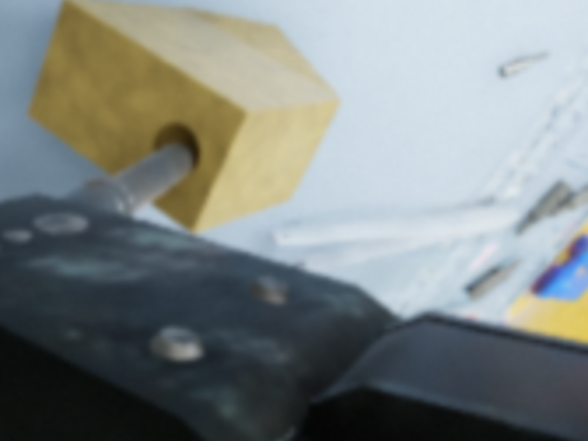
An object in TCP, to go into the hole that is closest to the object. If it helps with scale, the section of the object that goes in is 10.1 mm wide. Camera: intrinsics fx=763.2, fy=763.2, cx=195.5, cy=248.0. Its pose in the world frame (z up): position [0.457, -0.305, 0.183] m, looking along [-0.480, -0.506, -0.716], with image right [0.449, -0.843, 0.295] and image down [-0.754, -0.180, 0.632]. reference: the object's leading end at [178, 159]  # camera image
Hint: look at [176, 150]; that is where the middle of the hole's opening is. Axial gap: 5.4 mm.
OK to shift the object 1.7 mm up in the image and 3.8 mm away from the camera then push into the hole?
Not yet. Swing the object's tail end 9° up in the image and 10° away from the camera, pivoting on its leading end. Then make that move, and slide it straight in.
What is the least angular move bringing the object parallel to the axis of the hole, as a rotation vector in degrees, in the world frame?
[-14, 0, 0]
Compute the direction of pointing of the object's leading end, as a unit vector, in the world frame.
[-0.01, -0.67, -0.74]
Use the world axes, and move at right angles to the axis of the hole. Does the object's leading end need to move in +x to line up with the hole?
No
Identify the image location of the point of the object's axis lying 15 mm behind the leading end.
[146, 180]
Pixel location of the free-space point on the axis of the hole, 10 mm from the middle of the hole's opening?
[146, 156]
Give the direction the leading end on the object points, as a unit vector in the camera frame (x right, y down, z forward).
[0.34, -0.34, 0.88]
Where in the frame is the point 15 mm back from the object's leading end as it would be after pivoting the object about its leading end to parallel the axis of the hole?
[130, 169]
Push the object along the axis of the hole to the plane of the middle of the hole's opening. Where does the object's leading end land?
[193, 156]
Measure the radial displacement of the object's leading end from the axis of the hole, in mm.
4.1
